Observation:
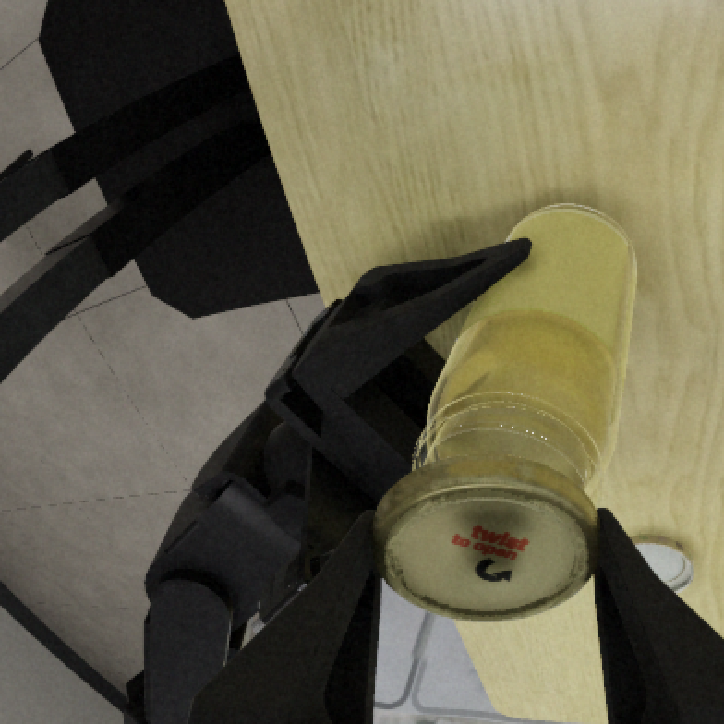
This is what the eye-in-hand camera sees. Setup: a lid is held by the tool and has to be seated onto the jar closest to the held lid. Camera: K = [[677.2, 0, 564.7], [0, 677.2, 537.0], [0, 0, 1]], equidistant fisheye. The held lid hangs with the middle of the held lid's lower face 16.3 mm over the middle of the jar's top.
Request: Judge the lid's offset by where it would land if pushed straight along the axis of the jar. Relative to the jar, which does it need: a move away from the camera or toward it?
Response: away

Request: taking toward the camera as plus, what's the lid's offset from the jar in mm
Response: +2 mm

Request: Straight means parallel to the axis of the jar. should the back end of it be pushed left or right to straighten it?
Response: left

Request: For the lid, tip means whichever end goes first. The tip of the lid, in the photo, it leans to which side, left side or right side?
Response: left
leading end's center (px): (486, 535)
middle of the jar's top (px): (502, 496)
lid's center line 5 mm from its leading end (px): (486, 551)
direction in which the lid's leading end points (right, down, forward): [-0.07, -0.76, 0.64]
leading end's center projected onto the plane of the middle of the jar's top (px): (499, 489)
